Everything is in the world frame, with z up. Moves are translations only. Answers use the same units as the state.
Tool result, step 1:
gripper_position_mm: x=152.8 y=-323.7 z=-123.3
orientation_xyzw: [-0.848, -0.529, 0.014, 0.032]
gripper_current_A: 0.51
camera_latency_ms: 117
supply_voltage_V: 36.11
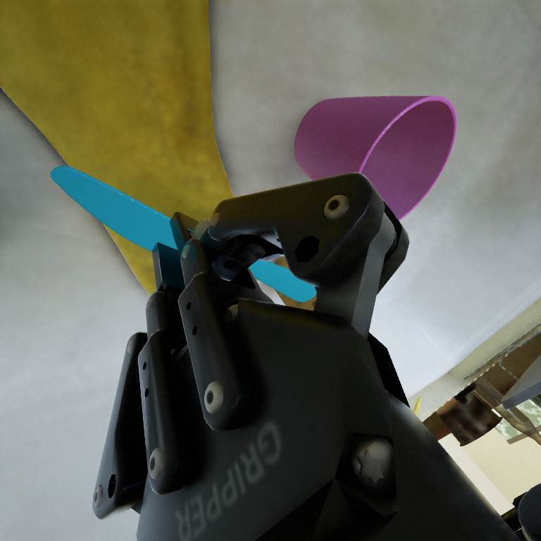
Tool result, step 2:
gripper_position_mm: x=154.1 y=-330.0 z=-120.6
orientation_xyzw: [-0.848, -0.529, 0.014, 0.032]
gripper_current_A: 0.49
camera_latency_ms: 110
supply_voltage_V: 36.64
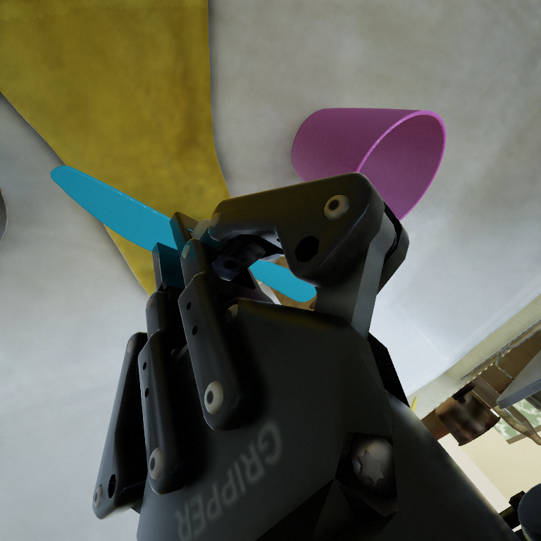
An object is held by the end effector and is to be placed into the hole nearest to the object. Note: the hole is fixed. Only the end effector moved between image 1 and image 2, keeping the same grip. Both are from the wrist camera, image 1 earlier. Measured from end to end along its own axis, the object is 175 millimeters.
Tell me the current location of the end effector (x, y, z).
x=154.1 y=-330.0 z=-120.6

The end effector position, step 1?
x=152.8 y=-323.7 z=-123.3
